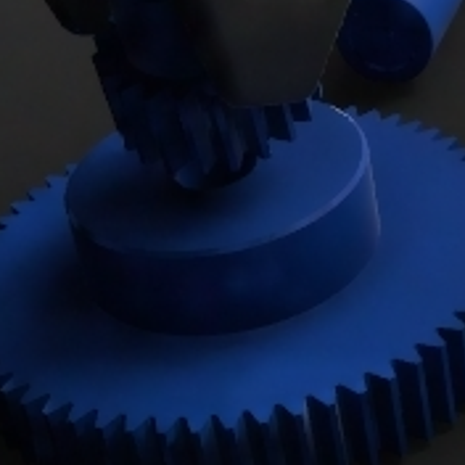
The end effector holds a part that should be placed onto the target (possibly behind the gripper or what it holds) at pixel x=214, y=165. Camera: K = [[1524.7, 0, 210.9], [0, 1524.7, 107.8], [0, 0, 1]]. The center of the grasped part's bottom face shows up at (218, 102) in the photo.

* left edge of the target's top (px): (62, 196)
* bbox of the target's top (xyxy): [63, 90, 366, 254]
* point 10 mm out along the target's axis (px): (197, 84)
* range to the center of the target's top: 16.6 cm
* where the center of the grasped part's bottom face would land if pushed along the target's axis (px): (230, 161)
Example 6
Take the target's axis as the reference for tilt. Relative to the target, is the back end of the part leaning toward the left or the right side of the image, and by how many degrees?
Toward the left side, 4 degrees
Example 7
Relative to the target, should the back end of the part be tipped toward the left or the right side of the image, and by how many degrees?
Toward the right side, 4 degrees
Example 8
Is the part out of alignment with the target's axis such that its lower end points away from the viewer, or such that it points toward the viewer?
away
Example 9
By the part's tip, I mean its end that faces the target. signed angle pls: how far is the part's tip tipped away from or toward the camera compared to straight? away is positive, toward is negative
+12°
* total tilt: 13°
